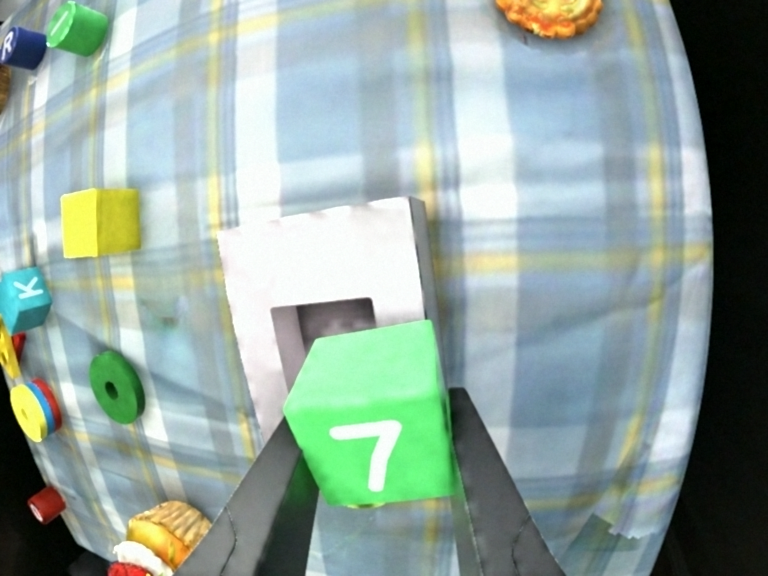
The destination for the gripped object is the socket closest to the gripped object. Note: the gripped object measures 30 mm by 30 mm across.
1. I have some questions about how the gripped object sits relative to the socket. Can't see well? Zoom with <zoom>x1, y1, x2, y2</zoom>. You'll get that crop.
<zoom>200, 186, 590, 576</zoom>
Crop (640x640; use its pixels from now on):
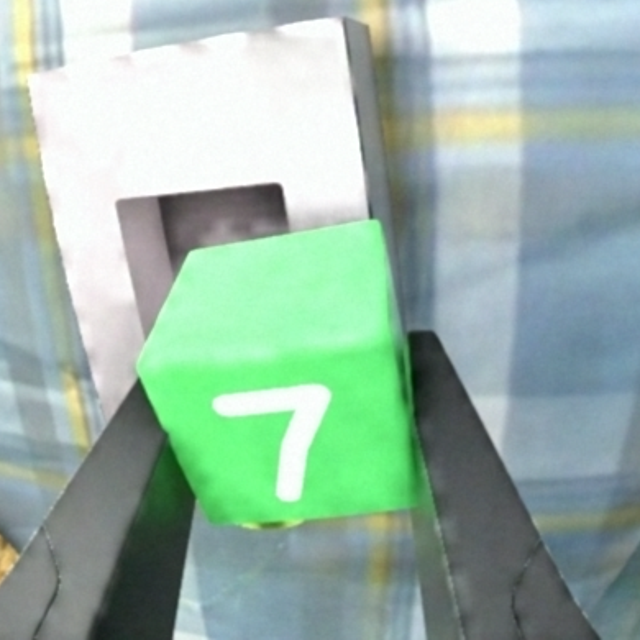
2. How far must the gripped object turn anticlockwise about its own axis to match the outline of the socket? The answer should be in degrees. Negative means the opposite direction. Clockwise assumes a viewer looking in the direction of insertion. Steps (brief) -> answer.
Across its leading end, its midline runs from (215, 328) to (396, 300)
Matched to the socket, that would run from (213, 324) to (397, 305)
So it's rolled about 3° anticlockwise
So: -3
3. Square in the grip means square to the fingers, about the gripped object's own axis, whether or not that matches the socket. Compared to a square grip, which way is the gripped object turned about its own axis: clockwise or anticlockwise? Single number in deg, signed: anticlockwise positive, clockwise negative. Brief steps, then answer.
Across its leading end, its midline runs from (215, 328) to (396, 300)
Square in the fingers, that would run from (211, 314) to (397, 315)
So it's rolled about 11° anticlockwise
So: 11
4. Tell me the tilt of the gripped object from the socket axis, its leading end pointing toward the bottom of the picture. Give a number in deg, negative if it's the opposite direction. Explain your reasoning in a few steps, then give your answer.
Leading end at (303, 315)
30 mm back along its center line: (286, 447)
If it were straight, that would be at (255, 414)
The difference has a component of 33.2 px toward the bottom of the picture
At about 6.73 px/mm, that's 33.2 / 6.73 = 4.9 mm
Its tail end leans asin(4.9 / 30) = 9° that way, so its leading end points toward the top of the picture
So: -9
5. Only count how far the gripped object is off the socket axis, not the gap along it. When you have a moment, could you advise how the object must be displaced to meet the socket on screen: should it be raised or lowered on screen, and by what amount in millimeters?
Raised, 2.2 mm
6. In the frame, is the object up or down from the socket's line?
It's down from the line in the frame.
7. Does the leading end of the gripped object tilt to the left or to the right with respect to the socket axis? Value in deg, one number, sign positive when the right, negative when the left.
-7
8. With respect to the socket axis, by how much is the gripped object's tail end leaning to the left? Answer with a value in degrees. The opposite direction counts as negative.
-7
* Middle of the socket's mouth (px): (209, 277)
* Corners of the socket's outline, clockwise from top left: (114, 199), (282, 181), (309, 354), (149, 358)
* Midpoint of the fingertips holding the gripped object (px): (292, 348)
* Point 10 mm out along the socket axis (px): (190, 298)
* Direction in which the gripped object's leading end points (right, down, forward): [0.07, -0.34, 0.94]
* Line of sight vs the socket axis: 28 degrees
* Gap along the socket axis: 8.2 mm
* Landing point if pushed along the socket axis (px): (312, 297)
